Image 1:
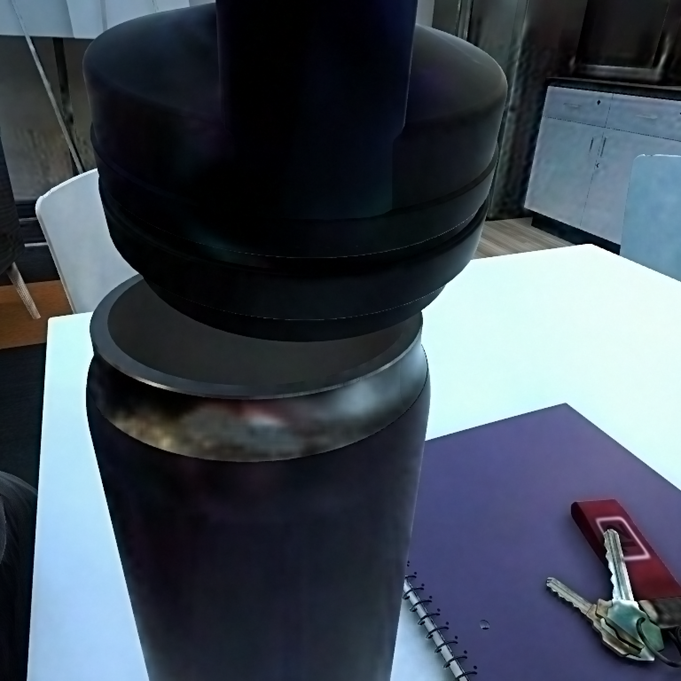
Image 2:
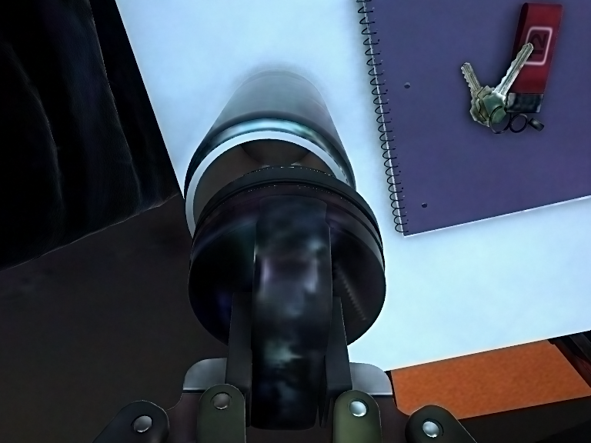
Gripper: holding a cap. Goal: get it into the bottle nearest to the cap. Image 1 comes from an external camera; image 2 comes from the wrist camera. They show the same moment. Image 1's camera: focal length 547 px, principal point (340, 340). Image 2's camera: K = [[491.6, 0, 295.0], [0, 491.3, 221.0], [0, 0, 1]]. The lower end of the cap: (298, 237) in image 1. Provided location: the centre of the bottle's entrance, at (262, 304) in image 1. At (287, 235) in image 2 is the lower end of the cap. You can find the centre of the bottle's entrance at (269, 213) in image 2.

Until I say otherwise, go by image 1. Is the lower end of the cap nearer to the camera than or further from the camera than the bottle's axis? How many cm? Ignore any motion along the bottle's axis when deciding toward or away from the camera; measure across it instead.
Nearer, 0.25 cm
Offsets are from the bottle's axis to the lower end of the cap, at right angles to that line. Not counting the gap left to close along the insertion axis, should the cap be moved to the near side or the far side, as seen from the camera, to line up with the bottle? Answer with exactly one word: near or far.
far
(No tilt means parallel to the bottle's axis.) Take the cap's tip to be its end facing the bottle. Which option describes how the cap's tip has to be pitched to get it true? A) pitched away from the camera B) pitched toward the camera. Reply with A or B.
B
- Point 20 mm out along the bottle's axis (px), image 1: (259, 223)
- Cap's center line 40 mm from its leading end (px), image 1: (302, 39)
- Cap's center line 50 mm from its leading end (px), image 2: (286, 323)
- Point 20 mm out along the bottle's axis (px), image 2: (267, 231)
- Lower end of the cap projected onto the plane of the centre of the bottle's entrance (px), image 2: (287, 219)
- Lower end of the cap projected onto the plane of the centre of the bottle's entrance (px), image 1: (298, 308)
